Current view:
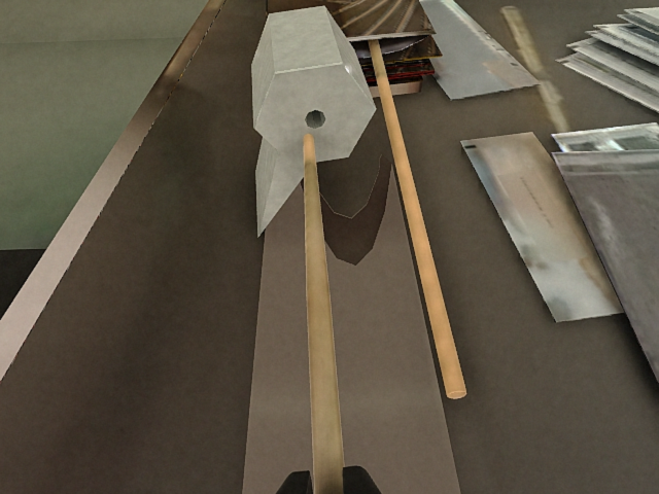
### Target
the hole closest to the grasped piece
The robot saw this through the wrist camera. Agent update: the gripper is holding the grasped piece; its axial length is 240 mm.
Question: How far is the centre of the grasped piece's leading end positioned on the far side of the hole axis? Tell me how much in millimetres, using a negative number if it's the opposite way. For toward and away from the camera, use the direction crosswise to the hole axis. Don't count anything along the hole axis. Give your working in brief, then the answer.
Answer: Leading end at (308, 136), hole at (315, 119)
Gap along the axis ≈ 1.5 mm
Pushed straight in, it lands at (307, 133)
Its miss has a component of 12.4 px to the far side
Scale that way ≈ 2.83 px/mm
Offset = 12.4 / 2.83 = 4.4 mm
Final answer: 4.4
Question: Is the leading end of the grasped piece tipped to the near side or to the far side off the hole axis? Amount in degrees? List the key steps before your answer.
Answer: Leading end at (308, 136)
50 mm back along its center line: (316, 261)
If it were straight, that would be at (329, 261)
The difference has a component of 1.5 px to the near side
At about 2.71 px/mm, that's 1.5 / 2.71 = 0.6 mm
Its back end leans asin(0.6 / 50) = 1° that way, so its leading end points to the far side
Final answer: far side, 1 degree
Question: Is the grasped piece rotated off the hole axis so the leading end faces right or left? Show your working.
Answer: Leading end at (308, 136)
50 mm back along its center line: (316, 261)
If it were straight, that would be at (329, 261)
The difference has a component of 13.2 px left
At about 4.31 px/mm, that's 13.2 / 4.31 = 3.1 mm
Its back end leans asin(3.1 / 50) = 4° that way, so its leading end points right
Final answer: right
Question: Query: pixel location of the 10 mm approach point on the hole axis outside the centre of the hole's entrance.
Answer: (319, 138)
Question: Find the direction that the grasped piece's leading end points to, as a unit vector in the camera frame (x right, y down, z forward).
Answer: [-0.07, -0.75, 0.66]
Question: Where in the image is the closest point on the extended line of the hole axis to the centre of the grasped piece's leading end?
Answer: (315, 122)
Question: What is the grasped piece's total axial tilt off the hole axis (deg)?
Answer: 4 degrees
